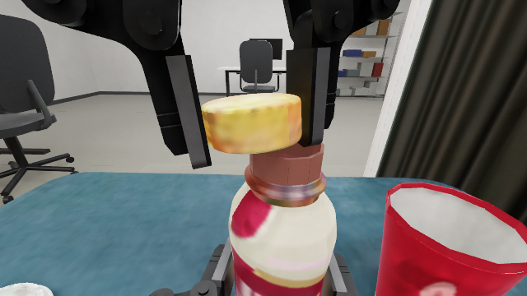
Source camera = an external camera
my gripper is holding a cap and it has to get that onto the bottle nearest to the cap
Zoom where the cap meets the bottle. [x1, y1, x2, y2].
[110, 0, 400, 290]
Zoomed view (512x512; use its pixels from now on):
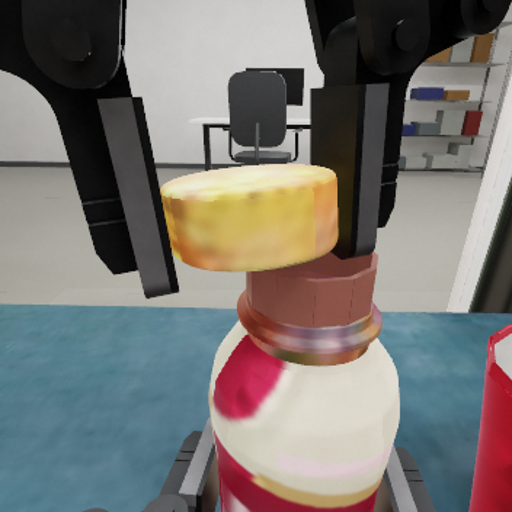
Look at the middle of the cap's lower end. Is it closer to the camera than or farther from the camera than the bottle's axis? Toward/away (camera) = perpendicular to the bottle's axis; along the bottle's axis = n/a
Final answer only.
Closer
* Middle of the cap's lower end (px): (255, 243)
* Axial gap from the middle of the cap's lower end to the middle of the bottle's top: 3.7 mm
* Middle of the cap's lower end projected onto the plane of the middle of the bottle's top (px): (255, 258)
